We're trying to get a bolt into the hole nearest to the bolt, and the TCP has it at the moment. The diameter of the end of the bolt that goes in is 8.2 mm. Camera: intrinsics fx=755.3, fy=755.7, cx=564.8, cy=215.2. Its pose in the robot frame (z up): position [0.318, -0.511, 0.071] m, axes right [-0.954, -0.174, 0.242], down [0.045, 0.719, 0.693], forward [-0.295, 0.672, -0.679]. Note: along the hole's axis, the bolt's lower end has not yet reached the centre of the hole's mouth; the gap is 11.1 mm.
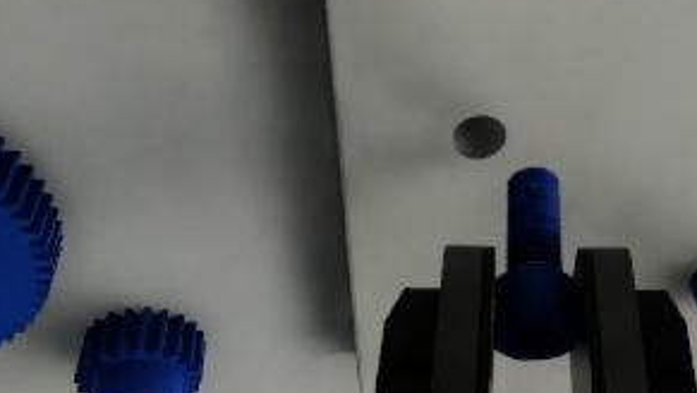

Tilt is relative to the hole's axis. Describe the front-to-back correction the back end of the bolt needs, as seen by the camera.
Leaning toward the camera
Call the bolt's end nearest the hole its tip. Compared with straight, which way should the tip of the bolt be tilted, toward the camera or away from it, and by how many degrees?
Away from the camera, 4°
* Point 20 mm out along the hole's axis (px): (501, 222)
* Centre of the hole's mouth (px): (479, 138)
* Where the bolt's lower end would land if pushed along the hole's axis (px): (519, 139)
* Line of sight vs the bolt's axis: 49 degrees
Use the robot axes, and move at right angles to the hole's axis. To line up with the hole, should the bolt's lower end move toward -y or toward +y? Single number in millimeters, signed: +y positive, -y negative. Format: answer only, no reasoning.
0
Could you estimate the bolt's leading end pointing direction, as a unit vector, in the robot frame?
[-0.18, -0.14, -0.97]
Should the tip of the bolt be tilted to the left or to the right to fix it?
The tip should be tilted to the left.
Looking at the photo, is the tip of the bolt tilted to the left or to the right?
To the right.
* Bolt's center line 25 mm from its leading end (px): (534, 319)
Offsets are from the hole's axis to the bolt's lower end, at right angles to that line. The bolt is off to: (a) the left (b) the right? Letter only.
b
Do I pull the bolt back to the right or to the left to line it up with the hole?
left
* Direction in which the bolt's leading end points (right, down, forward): [-0.04, -0.78, 0.62]
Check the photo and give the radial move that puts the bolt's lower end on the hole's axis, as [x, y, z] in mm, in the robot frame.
[6.9, -0.4, 0.0]
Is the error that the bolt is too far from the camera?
Yes
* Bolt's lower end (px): (533, 183)
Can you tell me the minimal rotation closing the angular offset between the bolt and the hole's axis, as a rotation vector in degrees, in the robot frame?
[8, -11, 0]
